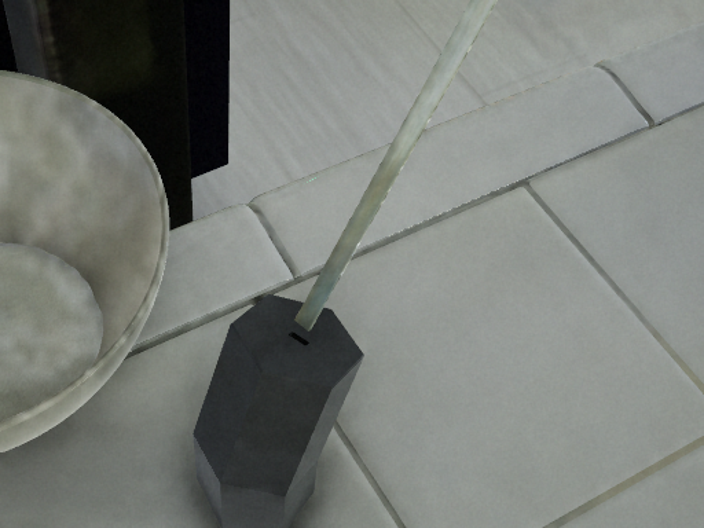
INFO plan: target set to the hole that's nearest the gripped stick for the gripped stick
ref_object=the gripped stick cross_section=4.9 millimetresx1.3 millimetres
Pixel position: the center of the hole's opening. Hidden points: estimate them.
(298, 338)
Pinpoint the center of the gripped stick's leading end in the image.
(302, 324)
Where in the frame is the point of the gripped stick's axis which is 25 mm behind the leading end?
(341, 256)
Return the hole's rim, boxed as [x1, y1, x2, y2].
[288, 331, 309, 346]
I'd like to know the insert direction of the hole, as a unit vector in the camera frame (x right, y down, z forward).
[-0.31, 0.76, 0.56]
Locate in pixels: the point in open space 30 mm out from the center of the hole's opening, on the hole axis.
(334, 248)
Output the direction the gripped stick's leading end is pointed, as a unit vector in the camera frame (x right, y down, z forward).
[-0.40, 0.70, 0.59]
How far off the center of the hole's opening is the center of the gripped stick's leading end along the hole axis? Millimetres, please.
3.3 mm
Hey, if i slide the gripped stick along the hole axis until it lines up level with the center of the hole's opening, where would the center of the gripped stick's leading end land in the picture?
(299, 334)
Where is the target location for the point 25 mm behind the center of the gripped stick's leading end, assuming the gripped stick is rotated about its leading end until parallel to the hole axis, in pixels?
(332, 249)
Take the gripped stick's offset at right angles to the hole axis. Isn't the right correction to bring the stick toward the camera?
Yes
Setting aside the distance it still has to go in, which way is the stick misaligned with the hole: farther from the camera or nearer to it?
Farther
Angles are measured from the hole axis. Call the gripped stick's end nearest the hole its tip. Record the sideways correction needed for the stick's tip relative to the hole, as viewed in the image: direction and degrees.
Right, 6°
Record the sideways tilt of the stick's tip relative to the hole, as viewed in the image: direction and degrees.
Left, 6°
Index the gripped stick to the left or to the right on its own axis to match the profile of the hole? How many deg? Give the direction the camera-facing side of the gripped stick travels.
2° right
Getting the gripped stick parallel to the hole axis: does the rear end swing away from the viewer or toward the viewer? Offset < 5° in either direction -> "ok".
ok
